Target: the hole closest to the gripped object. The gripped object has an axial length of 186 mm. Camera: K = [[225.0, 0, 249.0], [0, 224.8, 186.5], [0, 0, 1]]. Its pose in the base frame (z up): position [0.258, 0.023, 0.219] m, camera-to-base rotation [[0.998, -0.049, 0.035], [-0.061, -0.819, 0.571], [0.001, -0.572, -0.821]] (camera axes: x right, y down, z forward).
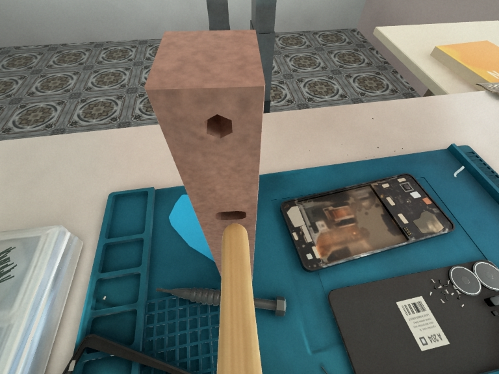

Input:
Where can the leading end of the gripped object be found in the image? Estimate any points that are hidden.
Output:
(234, 224)
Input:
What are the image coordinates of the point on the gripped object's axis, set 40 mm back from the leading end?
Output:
(238, 343)
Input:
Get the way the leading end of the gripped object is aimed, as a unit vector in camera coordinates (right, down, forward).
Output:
[-0.07, -0.73, 0.68]
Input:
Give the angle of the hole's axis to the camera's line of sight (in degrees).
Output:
62 deg
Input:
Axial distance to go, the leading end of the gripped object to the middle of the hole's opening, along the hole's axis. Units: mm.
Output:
5.8 mm
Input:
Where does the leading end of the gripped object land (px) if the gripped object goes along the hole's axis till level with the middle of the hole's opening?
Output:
(234, 212)
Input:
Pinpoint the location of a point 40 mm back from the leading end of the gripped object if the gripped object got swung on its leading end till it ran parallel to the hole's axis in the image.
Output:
(237, 345)
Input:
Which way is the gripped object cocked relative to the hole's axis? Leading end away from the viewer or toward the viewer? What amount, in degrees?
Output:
away, 8 deg
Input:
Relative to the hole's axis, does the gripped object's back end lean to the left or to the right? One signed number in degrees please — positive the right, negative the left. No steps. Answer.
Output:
0
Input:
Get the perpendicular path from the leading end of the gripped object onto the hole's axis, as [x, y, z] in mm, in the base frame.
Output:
[-1.7, 0.0, -2.9]
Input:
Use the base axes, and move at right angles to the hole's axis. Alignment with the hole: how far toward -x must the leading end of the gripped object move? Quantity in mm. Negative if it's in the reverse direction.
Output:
1.7
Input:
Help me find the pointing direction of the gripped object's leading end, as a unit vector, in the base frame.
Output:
[-0.01, 0.99, -0.14]
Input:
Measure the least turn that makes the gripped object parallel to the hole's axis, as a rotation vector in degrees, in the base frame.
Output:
[8, 0, -1]
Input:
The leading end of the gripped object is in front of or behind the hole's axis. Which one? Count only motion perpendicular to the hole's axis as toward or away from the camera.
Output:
in front
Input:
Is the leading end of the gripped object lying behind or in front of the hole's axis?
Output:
in front
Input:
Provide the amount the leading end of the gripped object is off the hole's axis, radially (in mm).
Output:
3.4 mm
